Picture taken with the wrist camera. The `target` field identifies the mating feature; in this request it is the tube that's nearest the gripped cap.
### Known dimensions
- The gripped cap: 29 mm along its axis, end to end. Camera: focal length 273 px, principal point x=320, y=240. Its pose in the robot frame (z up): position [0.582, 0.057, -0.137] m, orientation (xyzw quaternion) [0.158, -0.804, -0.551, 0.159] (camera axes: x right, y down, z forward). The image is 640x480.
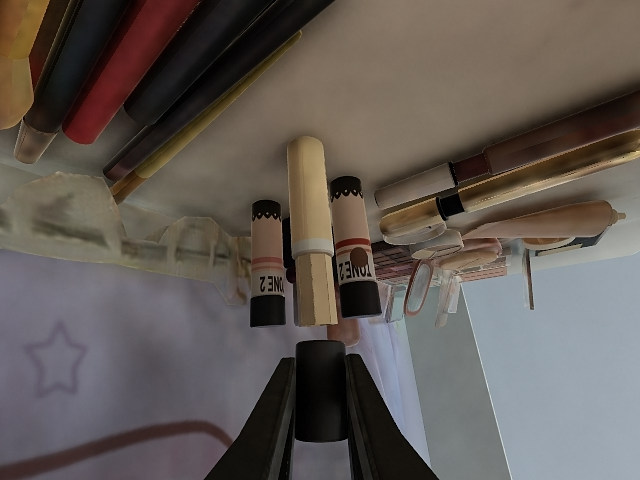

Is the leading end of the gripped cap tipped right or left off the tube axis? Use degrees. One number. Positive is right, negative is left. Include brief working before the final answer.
Leading end at x=320, y=343
20 mm back along its center line: x=321, y=405
If it were straight, that would be at x=325, y=403
The difference has a component of 3.8 px left
At about 2.9 px/mm, that's 3.8 / 2.9 = 1.3 mm
Its back end leans asin(1.3 / 20) = 4° that way, so its leading end points right
Answer: 4
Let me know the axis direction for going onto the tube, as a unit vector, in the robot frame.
[0.00, 0.00, -1.00]
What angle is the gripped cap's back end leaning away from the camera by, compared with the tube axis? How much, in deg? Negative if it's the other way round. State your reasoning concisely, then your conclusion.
Leading end at x=320, y=343
20 mm back along its center line: x=321, y=405
If it were straight, that would be at x=325, y=403
The difference has a component of 1.7 px closer to the camera
At about 0.64 px/mm, that's 1.7 / 0.64 = 2.7 mm
Its back end leans asin(2.7 / 20) = 8° that way, so its leading end points farther from the camera
Answer: -8
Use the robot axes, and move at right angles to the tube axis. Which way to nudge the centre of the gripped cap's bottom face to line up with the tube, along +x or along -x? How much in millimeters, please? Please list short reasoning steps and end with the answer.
Move right ≈ -0.3 mm, along [-0.90, -0.43, 0.00]
Move farther from the camera ≈ -5.1 mm, along [-0.43, 0.90, 0.00]
x: -0.3 × -0.9 + -5.1 × -0.43 = 2.5 mm
Answer: 2.5 mm +x
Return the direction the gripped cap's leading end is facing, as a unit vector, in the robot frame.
[-0.12, 0.09, -0.99]
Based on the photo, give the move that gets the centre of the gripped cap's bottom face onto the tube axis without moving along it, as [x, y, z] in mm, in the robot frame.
[2.4, -4.5, 0.0]
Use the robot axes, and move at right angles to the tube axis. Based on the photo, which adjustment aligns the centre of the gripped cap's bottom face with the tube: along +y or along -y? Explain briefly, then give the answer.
Move right ≈ -0.3 mm, along [-0.90, -0.43, 0.00]
Move farther from the camera ≈ -5.1 mm, along [-0.43, 0.90, 0.00]
y: -0.3 × -0.43 + -5.1 × 0.9 = -4.5 mm
Answer: -y
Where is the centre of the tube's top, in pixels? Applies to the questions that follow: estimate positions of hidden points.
x=318, y=325
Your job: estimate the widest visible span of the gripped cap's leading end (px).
50
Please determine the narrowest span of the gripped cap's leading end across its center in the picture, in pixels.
6
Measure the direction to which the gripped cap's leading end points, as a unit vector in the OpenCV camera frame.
[-0.01, -0.89, 0.46]
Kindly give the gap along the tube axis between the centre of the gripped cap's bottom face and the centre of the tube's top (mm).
6.1
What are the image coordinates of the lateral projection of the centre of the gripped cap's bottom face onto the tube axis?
x=319, y=343
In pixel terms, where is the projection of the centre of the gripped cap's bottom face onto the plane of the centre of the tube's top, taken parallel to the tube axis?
x=319, y=326
